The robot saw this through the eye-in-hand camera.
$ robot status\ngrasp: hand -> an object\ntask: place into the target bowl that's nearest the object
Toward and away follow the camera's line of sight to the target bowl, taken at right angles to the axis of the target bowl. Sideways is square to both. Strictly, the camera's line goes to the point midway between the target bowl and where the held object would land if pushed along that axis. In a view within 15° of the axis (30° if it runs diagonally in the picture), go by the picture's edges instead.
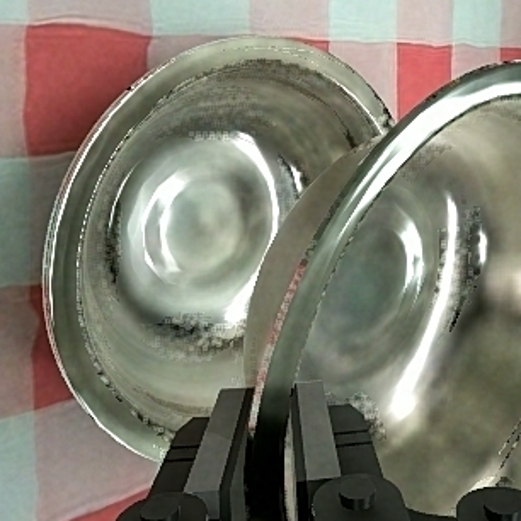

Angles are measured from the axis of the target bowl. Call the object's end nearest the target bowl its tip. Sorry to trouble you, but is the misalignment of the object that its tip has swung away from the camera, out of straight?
No
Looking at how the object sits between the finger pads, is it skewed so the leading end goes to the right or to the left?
Left
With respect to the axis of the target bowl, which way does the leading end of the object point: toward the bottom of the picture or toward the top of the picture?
Up
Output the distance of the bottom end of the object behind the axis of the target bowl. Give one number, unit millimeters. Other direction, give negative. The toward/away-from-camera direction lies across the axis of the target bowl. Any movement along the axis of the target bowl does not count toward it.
6.5
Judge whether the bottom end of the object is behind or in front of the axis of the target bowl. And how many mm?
Behind, 6.5 mm
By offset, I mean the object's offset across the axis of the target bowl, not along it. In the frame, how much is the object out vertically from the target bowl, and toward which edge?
1.2 mm, toward the bottom edge
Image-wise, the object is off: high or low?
Low
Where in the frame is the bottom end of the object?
[363, 286]
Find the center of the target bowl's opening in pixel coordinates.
[268, 250]
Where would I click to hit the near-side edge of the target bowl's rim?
[92, 190]
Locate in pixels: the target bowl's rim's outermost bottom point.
[199, 448]
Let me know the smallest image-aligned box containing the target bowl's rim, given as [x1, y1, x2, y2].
[76, 61, 401, 446]
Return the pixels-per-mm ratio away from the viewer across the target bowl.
2.6
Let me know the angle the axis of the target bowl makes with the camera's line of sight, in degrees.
36 degrees
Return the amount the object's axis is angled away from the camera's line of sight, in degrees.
50 degrees
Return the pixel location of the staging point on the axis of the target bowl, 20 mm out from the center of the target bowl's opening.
[306, 262]
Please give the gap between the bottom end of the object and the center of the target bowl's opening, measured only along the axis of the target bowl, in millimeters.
39.0 mm
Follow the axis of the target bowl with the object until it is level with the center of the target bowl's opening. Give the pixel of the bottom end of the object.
[282, 259]
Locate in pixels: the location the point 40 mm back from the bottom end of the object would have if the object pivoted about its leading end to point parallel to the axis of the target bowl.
[480, 326]
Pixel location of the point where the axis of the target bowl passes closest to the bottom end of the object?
[348, 276]
